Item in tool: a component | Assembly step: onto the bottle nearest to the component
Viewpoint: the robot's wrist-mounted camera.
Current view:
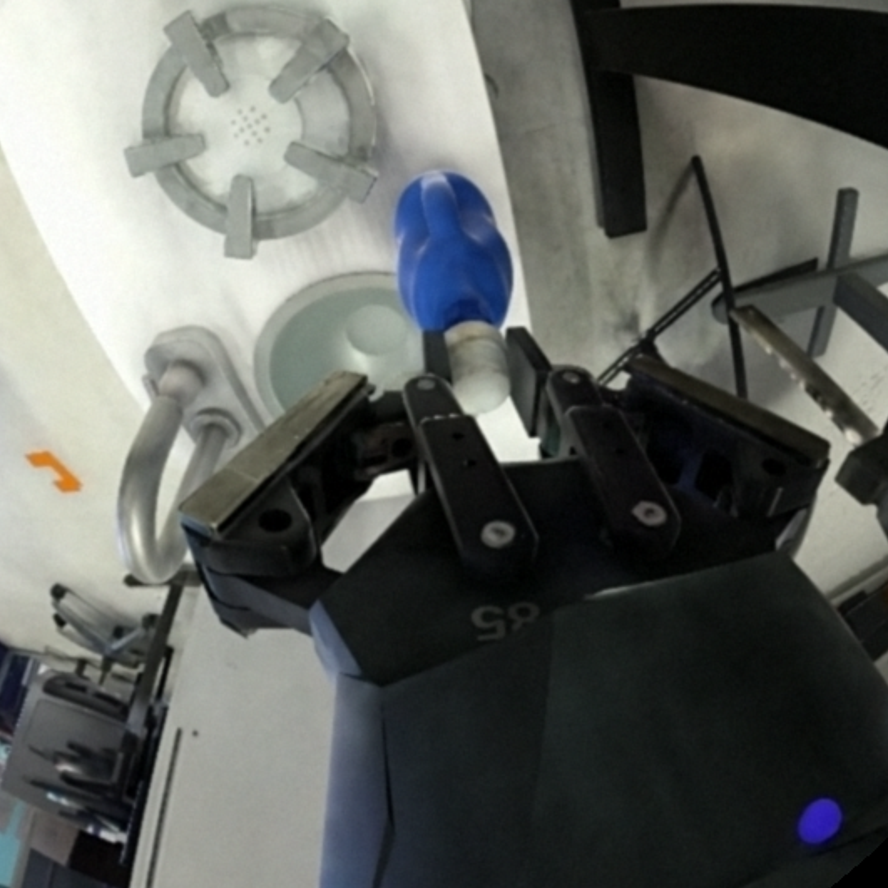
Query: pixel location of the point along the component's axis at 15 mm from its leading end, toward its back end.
(477, 376)
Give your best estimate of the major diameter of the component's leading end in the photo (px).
70
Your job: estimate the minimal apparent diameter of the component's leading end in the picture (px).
57
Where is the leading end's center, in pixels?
(471, 350)
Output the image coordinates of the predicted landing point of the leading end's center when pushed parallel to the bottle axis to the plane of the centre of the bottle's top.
(466, 327)
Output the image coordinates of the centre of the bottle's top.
(467, 331)
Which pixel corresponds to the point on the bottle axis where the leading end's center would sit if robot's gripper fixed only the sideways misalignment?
(472, 354)
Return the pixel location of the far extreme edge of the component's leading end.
(477, 376)
